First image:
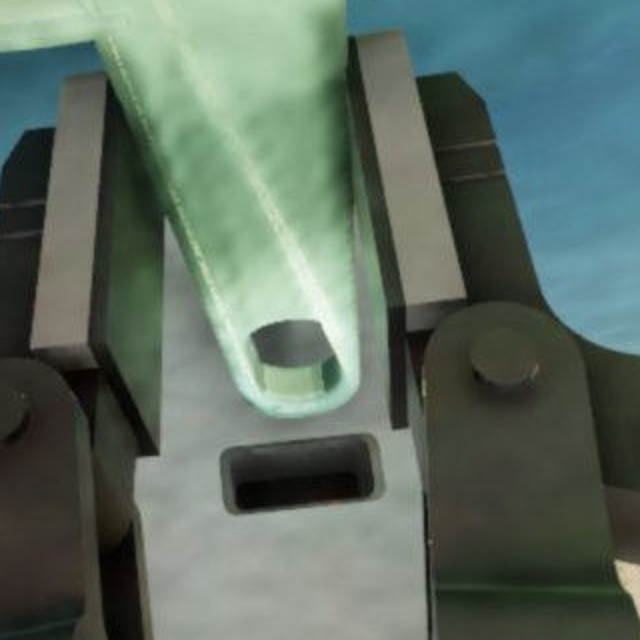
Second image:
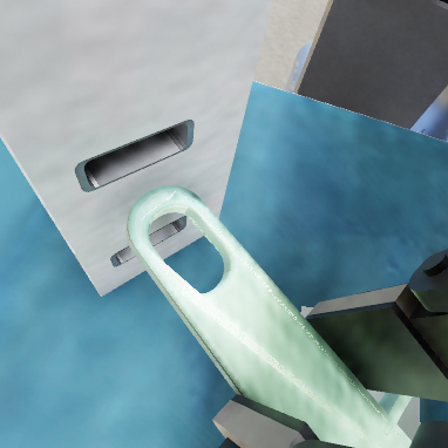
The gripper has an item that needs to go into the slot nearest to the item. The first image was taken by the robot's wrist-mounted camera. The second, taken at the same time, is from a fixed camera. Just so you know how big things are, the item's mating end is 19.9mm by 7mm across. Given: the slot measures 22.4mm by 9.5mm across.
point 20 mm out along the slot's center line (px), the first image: [305, 440]
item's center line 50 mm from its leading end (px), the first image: [266, 189]
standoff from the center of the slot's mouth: 3 mm
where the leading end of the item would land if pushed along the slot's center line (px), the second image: [139, 183]
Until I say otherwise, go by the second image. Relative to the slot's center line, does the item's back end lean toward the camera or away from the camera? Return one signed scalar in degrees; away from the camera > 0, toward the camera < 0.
14
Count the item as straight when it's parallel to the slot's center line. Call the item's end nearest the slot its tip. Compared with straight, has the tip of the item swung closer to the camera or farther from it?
closer
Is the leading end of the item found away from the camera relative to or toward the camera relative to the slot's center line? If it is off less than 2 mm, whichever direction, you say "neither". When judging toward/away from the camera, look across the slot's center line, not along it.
away
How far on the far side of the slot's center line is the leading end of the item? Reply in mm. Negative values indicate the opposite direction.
10
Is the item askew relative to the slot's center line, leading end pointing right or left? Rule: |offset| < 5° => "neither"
neither
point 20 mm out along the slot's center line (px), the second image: [194, 227]
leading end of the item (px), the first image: [301, 400]
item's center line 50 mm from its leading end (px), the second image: [277, 367]
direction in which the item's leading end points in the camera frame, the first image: [0.13, 0.60, 0.79]
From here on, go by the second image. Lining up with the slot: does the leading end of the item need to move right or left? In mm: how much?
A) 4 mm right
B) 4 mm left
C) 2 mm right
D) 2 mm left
A
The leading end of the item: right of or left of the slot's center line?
left
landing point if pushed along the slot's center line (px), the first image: [301, 407]
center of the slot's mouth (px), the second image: [141, 154]
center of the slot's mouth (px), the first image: [301, 473]
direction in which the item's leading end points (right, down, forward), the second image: [-0.60, -0.80, 0.00]
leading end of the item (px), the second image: [147, 194]
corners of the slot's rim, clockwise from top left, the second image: [81, 163], [188, 121], [186, 147], [91, 189]
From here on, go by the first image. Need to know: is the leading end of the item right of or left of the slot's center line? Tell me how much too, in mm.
left, 1 mm
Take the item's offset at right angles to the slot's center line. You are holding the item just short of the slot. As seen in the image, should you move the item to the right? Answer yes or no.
Yes
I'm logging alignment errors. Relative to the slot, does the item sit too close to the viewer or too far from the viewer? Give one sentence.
It sits too far from the viewer.
